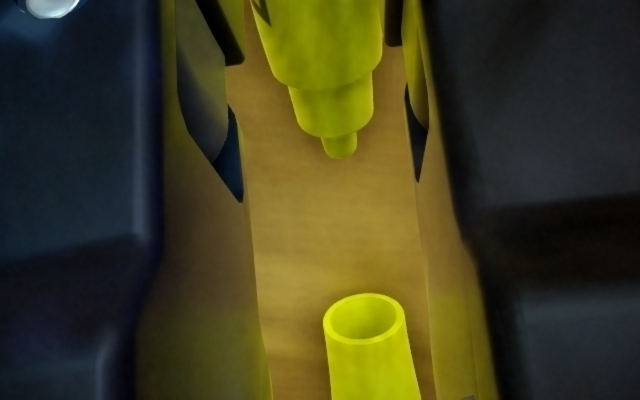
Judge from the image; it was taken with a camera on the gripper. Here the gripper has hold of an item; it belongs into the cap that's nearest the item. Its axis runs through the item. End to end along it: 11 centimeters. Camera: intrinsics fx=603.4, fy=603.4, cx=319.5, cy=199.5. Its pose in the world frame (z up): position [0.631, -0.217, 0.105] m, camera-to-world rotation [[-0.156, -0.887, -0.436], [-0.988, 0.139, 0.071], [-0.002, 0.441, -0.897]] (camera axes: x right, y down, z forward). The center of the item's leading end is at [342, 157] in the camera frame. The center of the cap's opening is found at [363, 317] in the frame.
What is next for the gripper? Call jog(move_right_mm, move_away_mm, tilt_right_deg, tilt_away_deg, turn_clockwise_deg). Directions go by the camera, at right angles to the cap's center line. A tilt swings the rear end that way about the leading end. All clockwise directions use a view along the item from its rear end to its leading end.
jog(-0.7, 2.0, 0, 19, 0)

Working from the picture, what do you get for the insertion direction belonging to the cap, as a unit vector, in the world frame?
[-1.00, 0.00, 0.00]

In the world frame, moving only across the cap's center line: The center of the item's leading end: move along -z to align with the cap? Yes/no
yes

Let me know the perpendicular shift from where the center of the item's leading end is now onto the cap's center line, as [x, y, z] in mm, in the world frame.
[0.0, 0.7, -2.0]

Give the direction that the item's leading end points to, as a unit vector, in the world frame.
[-0.95, 0.00, -0.32]

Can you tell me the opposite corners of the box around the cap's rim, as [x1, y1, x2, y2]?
[330, 296, 397, 339]

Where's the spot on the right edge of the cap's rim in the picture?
[396, 312]

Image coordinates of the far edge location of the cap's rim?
[360, 297]

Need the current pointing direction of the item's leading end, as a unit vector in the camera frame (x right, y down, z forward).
[0.15, 0.70, 0.70]

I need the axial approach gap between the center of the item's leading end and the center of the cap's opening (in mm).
34.6 mm

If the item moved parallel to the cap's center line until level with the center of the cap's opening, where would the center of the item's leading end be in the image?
[367, 323]

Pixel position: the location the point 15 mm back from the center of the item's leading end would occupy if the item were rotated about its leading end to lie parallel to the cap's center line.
[328, 69]
